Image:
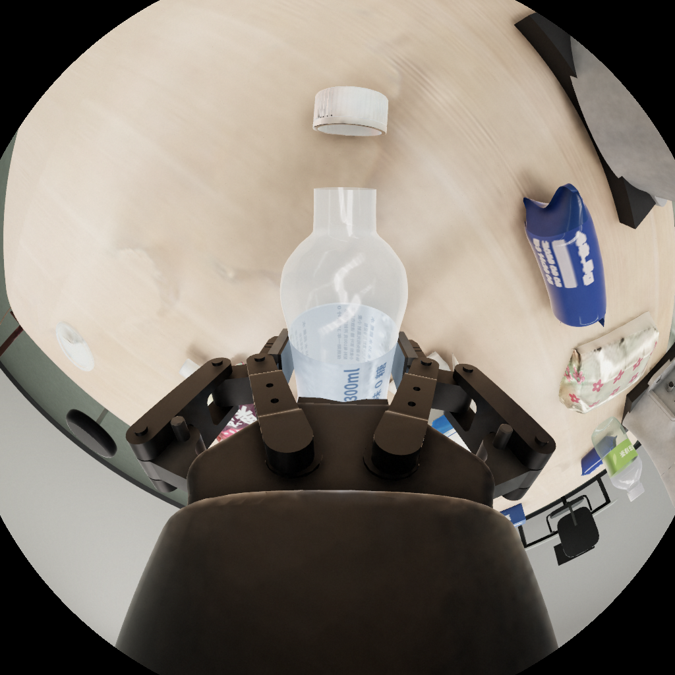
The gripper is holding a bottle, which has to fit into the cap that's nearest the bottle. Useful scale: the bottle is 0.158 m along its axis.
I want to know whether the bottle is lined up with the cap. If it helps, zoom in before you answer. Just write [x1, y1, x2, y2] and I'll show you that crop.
[140, 90, 520, 470]
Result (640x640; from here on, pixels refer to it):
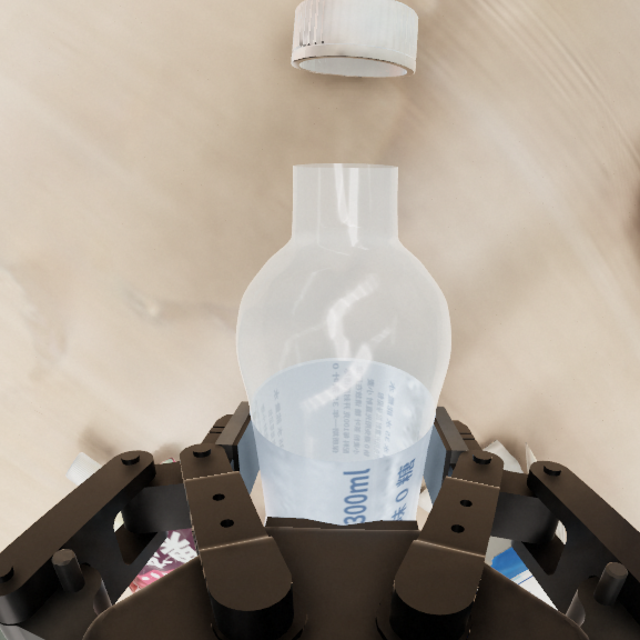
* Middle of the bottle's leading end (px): [345, 165]
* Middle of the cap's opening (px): [353, 67]
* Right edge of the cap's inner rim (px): [407, 73]
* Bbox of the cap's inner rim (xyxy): [299, 57, 407, 76]
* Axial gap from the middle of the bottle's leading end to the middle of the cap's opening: 27 mm
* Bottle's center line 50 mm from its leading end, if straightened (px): [333, 345]
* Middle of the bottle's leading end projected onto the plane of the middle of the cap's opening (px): [352, 61]
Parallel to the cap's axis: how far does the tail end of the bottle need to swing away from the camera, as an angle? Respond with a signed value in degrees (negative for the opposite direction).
0
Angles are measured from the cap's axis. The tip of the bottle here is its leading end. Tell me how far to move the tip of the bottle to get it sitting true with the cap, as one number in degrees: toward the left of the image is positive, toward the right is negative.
-3°
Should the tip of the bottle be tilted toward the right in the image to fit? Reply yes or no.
yes
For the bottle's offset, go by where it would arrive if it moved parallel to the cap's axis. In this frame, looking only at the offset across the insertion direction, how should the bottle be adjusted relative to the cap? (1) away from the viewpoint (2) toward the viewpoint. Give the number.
1
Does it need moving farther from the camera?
Yes.
